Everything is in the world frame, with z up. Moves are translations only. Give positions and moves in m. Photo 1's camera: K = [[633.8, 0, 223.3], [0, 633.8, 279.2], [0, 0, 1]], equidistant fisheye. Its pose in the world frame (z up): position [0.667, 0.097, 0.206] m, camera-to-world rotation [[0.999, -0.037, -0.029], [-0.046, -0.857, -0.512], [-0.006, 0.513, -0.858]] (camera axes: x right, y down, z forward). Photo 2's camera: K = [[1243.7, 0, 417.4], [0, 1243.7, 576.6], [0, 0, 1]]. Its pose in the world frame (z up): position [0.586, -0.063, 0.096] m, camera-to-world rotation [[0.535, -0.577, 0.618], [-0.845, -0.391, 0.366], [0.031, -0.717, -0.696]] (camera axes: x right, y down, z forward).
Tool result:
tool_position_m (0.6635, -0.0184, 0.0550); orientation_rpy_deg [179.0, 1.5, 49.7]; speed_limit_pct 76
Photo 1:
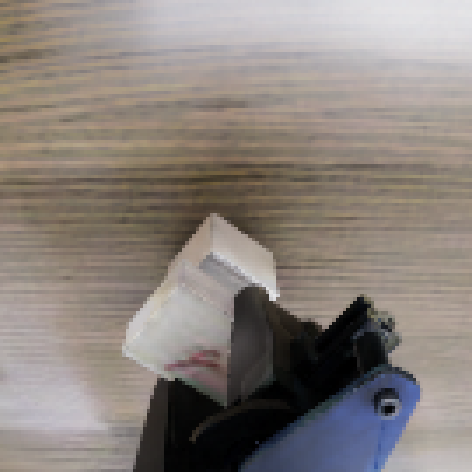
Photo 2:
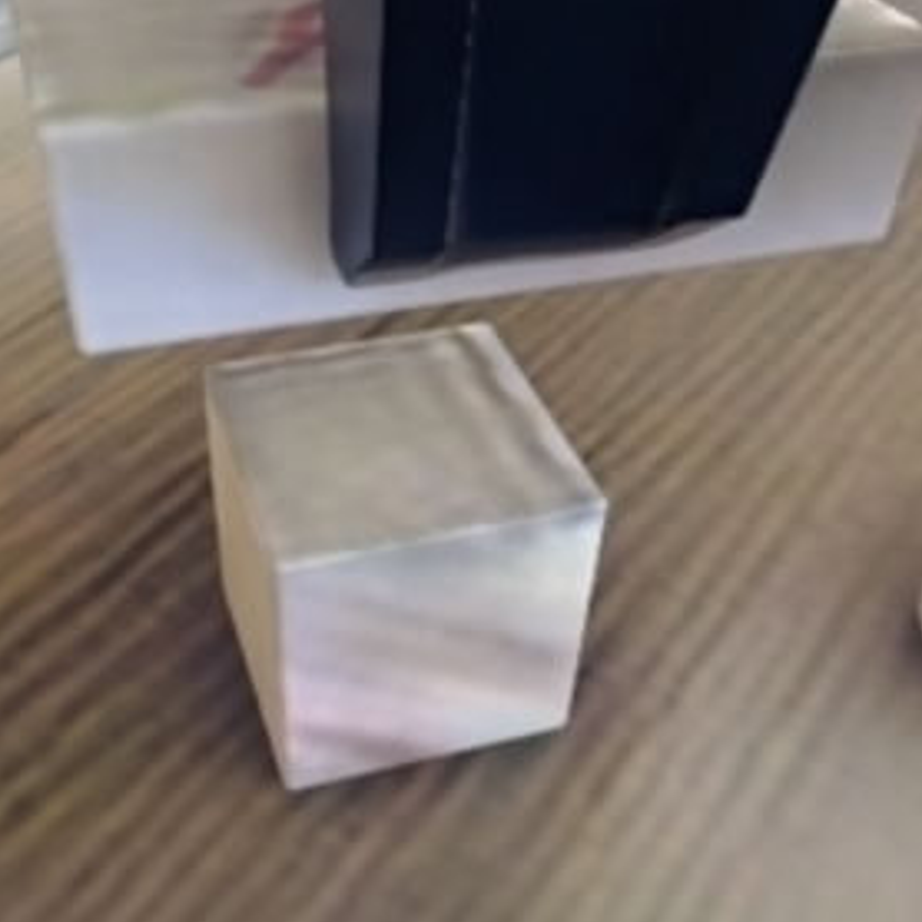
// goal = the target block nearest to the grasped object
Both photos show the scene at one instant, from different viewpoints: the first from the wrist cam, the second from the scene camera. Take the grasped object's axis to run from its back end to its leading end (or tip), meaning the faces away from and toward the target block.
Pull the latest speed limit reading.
76%
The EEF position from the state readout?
(0.6635, -0.0184, 0.0550)
